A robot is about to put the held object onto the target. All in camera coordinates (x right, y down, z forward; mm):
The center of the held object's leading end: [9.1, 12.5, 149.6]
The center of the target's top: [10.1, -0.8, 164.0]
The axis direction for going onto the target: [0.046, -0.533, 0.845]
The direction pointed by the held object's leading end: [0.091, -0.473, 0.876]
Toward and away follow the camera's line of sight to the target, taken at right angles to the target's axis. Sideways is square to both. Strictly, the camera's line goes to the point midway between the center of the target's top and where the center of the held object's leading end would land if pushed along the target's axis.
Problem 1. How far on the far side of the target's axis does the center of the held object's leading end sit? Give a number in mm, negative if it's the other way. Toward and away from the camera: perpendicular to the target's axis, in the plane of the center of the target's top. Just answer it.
3.6

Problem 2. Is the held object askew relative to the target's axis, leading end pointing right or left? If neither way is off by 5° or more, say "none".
none

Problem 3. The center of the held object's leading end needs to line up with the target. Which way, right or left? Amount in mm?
Right, 0.3 mm

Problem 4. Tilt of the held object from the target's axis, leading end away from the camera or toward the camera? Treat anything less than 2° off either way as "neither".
Away
